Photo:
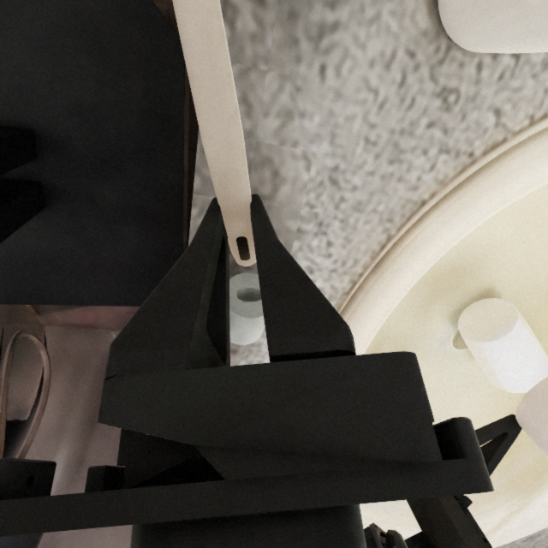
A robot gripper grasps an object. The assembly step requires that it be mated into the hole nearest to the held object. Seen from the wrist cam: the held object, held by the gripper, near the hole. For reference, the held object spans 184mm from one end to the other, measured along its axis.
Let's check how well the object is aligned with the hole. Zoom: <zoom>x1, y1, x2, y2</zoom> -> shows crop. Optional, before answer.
<zoom>180, 200, 310, 330</zoom>
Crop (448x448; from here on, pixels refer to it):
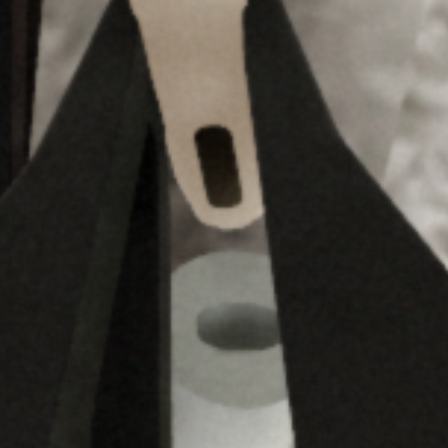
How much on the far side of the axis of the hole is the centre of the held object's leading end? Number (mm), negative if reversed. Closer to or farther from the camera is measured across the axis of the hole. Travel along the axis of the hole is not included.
+1.5
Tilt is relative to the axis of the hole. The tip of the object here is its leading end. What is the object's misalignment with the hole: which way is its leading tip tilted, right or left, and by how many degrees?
Right, 13 degrees
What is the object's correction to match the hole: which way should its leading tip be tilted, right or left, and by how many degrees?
Left, 13 degrees
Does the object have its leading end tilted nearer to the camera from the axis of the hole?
No
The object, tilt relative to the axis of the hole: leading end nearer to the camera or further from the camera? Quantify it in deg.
4 deg further
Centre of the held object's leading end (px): [232, 219]
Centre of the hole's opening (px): [240, 326]
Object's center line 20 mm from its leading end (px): [215, 132]
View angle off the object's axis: 33 deg
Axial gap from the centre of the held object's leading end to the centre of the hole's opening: 25.1 mm
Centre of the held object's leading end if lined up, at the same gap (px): [265, 237]
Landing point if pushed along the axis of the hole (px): [210, 310]
